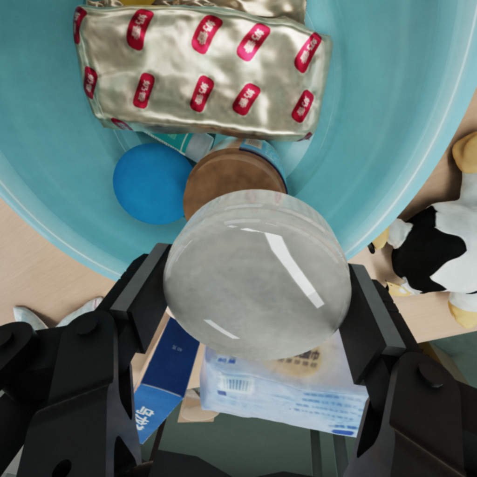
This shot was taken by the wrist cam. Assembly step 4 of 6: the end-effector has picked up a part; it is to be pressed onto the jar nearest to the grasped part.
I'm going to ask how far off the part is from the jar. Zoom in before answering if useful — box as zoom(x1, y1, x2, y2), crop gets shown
zoom(130, 120, 410, 400)
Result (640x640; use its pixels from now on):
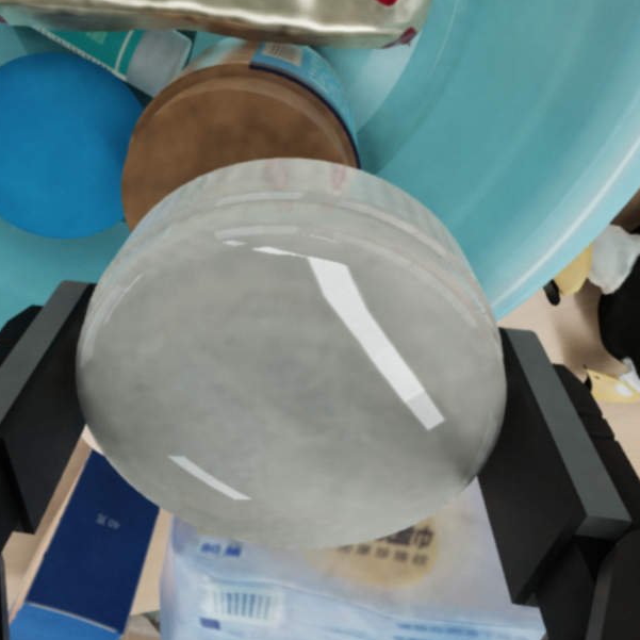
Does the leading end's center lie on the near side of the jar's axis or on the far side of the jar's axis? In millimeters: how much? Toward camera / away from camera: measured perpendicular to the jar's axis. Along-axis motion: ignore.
0.4 mm to the far side
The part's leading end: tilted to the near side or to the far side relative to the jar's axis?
far side
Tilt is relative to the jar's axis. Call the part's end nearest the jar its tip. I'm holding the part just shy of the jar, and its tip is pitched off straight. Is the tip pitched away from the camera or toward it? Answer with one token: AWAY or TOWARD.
AWAY
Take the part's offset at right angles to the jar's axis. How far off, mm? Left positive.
-17.3 mm
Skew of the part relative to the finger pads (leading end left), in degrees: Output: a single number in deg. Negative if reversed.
0
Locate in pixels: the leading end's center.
[287, 332]
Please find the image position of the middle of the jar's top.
[234, 208]
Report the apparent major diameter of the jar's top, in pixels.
234
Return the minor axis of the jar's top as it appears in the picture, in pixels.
209
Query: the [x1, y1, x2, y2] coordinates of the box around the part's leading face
[112, 157, 478, 457]
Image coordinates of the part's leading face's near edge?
[332, 161]
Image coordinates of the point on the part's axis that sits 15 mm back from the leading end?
[283, 385]
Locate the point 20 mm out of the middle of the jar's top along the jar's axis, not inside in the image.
[222, 245]
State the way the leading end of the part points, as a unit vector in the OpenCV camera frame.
[0.12, -0.50, 0.86]
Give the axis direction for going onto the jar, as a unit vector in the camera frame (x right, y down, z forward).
[0.12, -0.54, 0.84]
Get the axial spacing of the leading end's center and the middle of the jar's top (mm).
46.1
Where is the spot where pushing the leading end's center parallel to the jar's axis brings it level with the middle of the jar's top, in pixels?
[297, 222]
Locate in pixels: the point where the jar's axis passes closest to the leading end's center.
[200, 312]
